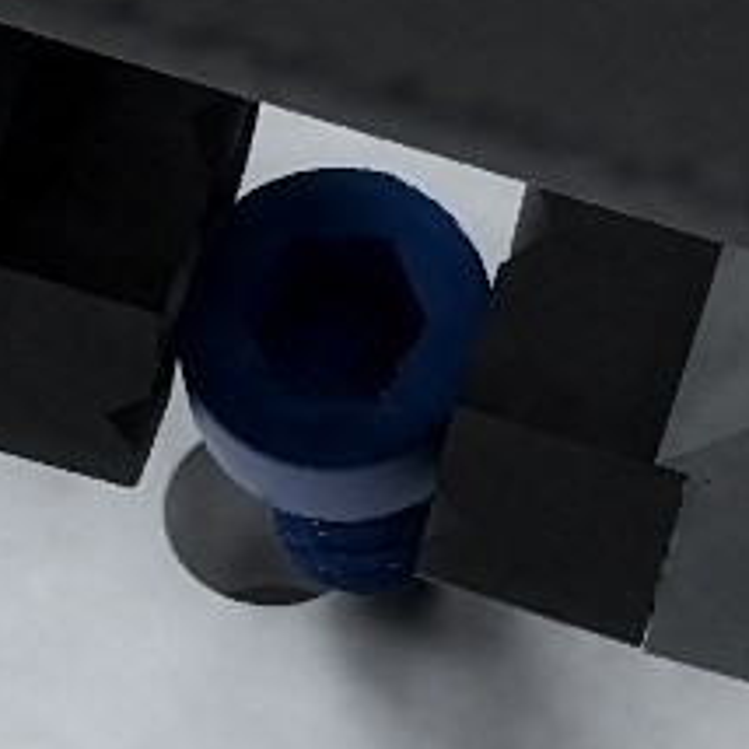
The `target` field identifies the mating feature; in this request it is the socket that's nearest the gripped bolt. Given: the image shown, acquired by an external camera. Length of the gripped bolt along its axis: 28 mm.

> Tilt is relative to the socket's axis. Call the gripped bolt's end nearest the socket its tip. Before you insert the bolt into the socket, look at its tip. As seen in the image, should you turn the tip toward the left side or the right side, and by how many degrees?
The left side, 3 degrees
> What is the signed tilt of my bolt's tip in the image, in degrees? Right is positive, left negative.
3°
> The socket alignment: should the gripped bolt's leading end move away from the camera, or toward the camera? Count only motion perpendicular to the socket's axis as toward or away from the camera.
away
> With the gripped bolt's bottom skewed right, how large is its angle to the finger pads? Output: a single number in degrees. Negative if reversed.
5
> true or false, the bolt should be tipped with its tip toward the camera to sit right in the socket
true
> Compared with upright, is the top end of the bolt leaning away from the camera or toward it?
toward
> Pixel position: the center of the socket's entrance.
(273, 510)
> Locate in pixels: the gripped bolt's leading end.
(369, 503)
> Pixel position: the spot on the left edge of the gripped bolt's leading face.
(272, 503)
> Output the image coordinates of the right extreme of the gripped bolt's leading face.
(466, 502)
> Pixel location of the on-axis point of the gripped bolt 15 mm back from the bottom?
(350, 407)
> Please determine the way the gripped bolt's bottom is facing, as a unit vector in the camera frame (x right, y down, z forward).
[0.03, 0.24, 0.97]
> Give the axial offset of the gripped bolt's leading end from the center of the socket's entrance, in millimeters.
3
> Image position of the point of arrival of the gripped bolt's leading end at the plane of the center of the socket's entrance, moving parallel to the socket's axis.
(368, 539)
